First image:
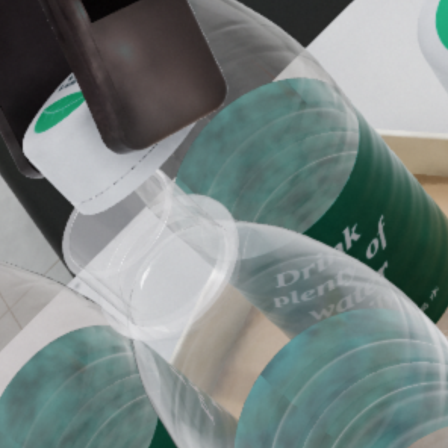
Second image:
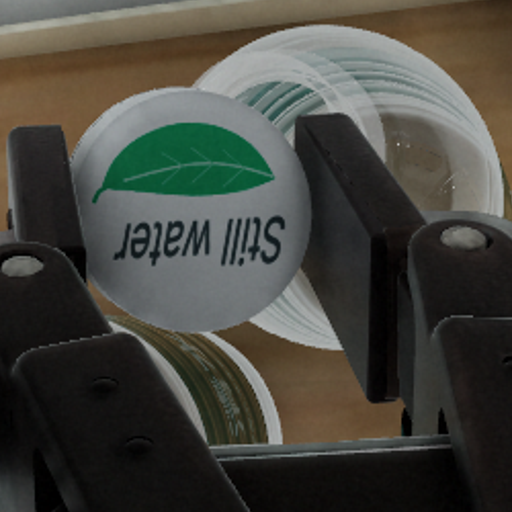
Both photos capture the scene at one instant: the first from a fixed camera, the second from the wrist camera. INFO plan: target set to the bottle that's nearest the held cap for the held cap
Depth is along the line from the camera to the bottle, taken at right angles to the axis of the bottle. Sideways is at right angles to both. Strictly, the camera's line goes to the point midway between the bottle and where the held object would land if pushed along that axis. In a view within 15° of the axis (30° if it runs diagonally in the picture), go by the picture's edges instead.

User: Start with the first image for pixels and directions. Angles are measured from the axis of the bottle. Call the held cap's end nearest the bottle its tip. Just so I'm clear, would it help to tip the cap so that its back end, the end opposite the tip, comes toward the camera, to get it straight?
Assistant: Yes
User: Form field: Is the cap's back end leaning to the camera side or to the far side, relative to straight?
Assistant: The back end leans 23° to the far side.
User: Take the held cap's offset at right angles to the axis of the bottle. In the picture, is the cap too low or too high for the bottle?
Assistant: It's too high in the picture.
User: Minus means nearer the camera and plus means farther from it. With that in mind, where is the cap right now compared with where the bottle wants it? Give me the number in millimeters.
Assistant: -5.5 mm
